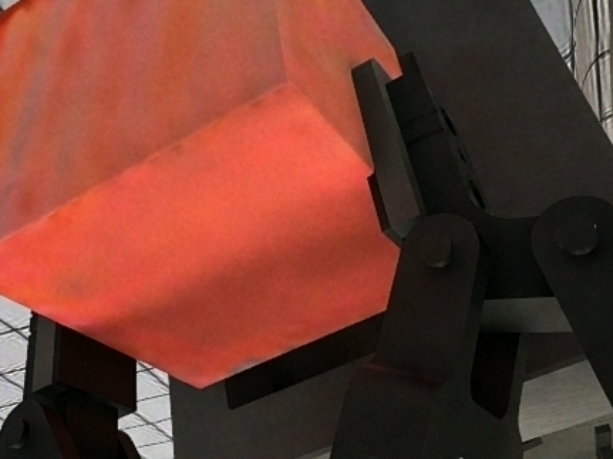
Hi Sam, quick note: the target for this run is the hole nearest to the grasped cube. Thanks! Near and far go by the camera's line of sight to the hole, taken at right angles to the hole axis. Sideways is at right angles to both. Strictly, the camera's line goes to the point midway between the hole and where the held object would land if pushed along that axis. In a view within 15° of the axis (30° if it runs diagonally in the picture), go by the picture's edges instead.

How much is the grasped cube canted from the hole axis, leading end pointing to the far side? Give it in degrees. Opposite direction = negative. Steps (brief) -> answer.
If it were straight, the grasped cube would be seen about 41° from end-on
It's seen about 43° from end-on
Its rear end leans 43 - 41 = 2° to the far side, so its leading end points to the near side
Answer: -2
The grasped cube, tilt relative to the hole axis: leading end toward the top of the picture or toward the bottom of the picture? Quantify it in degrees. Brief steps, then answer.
Leading end at [299, 210]
50 mm back along its center line: [173, 100]
If it were straight, that would be at [166, 119]
The difference has a component of 19.5 px toward the top of the picture
At about 4.92 px/mm, that's 19.5 / 4.92 = 4.0 mm
Its rear end leans asin(4.0 / 50) = 5° that way, so its leading end points toward the bottom of the picture
Answer: Down, 5°
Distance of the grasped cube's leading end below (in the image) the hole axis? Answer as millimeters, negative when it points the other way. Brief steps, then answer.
Leading end at [299, 210], hole at [321, 223]
Gap along the axis ≈ 9.5 mm
Pushed straight in, it lands at [319, 224]
Its miss has a component of 1.8 px toward the bottom of the picture
Scale that way ≈ 3.9 px/mm
Offset = 1.8 / 3.9 = 0.5 mm
Answer: 0.5
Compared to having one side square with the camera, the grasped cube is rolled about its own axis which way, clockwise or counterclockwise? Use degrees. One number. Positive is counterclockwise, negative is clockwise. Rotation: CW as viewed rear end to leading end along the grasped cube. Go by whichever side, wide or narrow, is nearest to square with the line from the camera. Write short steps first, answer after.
Across its leading end, its midline runs from [184, 267] to [430, 147]
Square to the camera, that would run from [203, 322] to [393, 102]
So it's rolled about 30° clockwise
Answer: -30
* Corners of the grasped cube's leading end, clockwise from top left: [179, 167], [395, 49], [478, 275], [191, 394]
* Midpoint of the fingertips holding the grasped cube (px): [224, 172]
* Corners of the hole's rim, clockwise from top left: [193, 173], [411, 50], [509, 297], [221, 414]
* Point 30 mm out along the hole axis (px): [253, 176]
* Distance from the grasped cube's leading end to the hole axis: 0.5 mm
